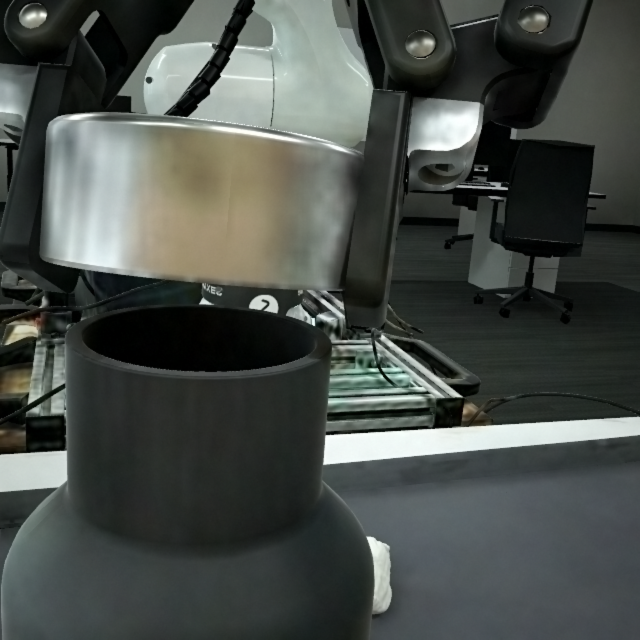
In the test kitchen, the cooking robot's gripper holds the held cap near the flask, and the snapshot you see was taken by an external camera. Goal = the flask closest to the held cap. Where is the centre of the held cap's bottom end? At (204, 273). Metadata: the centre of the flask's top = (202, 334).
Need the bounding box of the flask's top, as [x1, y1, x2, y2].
[64, 303, 332, 377]

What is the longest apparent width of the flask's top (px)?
268 px

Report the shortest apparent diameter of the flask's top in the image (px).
73 px

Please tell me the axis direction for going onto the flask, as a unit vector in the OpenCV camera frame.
[-0.07, 0.97, 0.25]

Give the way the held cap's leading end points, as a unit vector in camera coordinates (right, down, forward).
[-0.10, 0.99, 0.10]

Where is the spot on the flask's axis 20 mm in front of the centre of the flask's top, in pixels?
(205, 226)

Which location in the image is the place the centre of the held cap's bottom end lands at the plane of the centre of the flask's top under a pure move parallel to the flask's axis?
(202, 333)

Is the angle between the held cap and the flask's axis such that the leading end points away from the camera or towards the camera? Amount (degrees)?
Towards, 8°

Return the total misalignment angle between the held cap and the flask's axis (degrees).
9°
